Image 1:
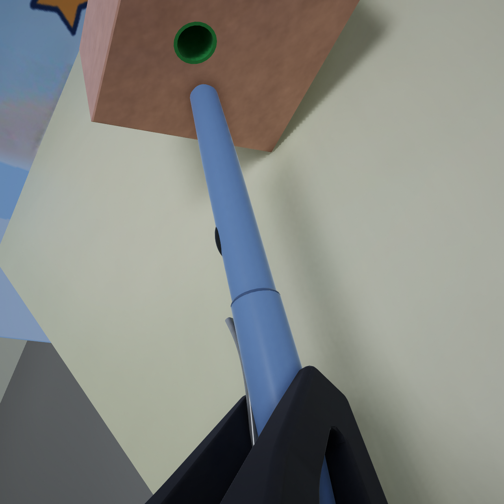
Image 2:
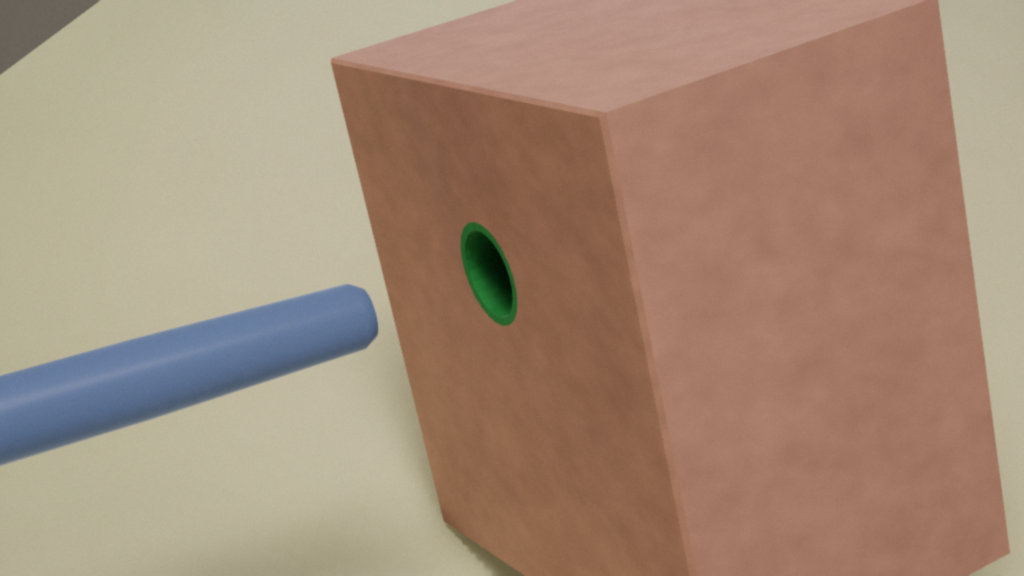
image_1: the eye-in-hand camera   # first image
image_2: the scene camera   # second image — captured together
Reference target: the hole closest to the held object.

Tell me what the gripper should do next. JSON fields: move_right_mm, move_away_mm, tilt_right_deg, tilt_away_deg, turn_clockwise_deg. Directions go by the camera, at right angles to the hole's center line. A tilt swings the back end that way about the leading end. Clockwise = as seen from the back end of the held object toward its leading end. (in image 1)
{"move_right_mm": 4.4, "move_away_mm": -8.6, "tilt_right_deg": 5, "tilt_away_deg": -1, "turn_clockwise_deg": 0}
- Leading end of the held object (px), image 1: (202, 93)
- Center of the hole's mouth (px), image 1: (195, 43)
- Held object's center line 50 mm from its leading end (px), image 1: (229, 199)
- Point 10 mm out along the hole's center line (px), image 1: (202, 58)
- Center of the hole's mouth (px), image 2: (488, 274)
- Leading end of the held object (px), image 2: (368, 312)
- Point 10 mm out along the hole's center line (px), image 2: (428, 297)
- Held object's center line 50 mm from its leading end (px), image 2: (29, 411)
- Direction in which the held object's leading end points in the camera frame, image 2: [0.89, -0.27, 0.36]
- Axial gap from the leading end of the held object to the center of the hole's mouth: 16.0 mm
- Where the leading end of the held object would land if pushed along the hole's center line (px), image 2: (462, 277)
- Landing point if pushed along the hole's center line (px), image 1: (192, 68)
